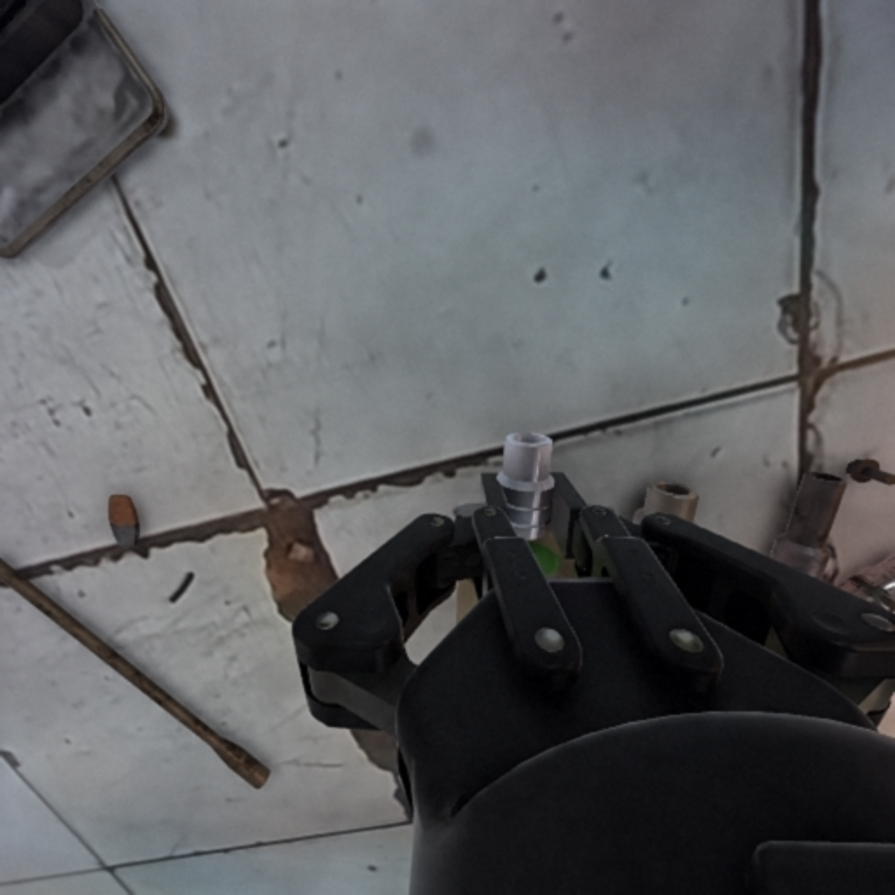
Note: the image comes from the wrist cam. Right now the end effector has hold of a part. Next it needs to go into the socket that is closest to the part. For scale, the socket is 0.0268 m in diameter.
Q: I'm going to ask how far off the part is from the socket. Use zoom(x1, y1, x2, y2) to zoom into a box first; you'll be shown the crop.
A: zoom(410, 370, 650, 610)
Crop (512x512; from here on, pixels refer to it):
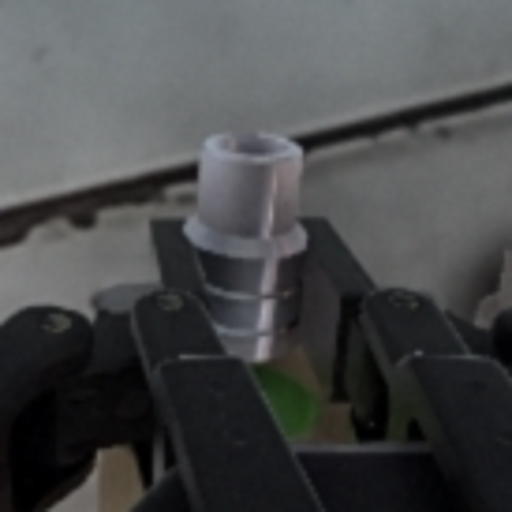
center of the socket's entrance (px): x=250, y=399
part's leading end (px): x=238, y=331
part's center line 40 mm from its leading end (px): x=250, y=155
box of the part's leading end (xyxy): [177, 302, 299, 364]
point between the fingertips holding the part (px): x=234, y=258
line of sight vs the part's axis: 60°
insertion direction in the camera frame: [0.00, 0.95, 0.30]
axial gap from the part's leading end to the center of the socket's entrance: 14 mm
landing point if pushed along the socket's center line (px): x=233, y=386
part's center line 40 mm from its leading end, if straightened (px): x=251, y=155
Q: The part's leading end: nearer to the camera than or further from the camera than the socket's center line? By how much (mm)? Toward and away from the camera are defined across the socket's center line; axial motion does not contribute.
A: further, 4 mm
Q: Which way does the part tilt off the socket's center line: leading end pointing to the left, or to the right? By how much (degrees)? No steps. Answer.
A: 0°
